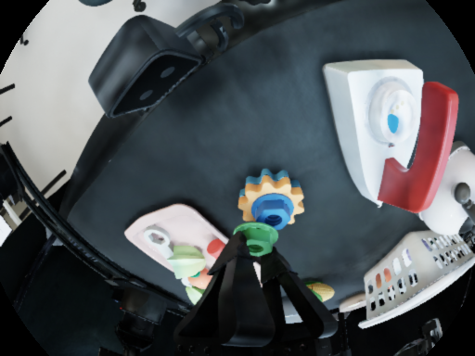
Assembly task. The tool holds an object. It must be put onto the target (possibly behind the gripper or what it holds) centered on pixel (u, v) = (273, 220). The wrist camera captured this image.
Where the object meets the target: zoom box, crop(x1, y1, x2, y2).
crop(200, 150, 330, 280)
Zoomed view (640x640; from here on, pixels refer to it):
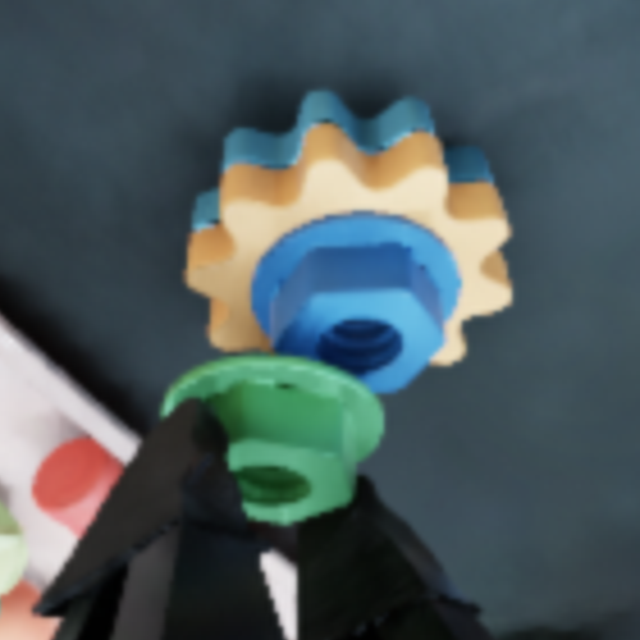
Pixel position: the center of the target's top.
(360, 347)
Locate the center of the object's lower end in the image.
(273, 416)
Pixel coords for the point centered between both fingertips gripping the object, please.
(268, 442)
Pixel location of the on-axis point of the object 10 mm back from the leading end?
(268, 472)
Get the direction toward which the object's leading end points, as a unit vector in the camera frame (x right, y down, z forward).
[0.13, -0.64, 0.76]
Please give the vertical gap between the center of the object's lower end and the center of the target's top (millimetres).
5.8 mm
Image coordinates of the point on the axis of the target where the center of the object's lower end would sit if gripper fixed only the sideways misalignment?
(362, 377)
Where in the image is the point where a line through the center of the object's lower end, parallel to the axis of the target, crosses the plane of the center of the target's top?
(273, 388)
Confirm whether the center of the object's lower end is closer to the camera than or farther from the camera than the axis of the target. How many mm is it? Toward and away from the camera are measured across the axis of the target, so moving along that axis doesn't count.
farther, 9.3 mm
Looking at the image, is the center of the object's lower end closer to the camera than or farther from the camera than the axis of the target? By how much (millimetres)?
farther, 9.3 mm
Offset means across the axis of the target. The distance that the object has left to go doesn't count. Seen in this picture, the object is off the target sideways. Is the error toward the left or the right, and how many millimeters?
Toward the left, 13.7 mm
